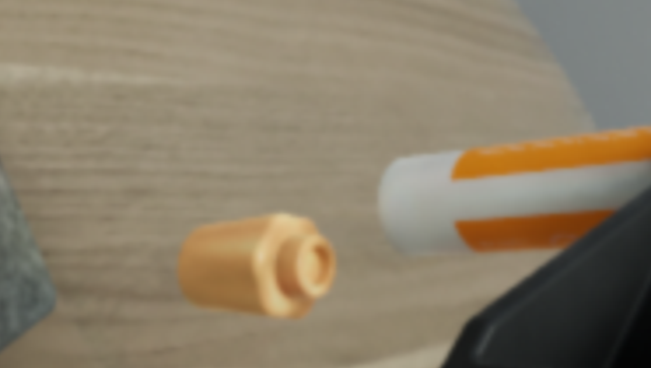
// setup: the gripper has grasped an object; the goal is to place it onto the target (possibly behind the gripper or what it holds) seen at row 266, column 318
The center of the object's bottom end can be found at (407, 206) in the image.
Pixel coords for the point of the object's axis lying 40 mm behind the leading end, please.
(600, 189)
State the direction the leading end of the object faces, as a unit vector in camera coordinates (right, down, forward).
[-0.76, 0.23, 0.61]
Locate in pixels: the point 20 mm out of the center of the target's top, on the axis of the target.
(408, 266)
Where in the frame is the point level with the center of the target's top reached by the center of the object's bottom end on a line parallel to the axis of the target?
(357, 208)
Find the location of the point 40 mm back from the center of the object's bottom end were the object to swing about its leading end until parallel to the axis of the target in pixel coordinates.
(606, 197)
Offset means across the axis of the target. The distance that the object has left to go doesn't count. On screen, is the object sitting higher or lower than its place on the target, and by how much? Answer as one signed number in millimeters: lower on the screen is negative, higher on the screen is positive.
+10.0 mm
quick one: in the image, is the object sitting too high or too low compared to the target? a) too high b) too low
a
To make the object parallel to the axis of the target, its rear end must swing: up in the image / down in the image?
Down
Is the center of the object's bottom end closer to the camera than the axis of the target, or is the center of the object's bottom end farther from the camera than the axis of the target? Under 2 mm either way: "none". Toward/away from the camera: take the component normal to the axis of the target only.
Farther
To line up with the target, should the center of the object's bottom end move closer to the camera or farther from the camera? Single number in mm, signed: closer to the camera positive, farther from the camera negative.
11.5
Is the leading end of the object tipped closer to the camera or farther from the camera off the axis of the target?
Farther
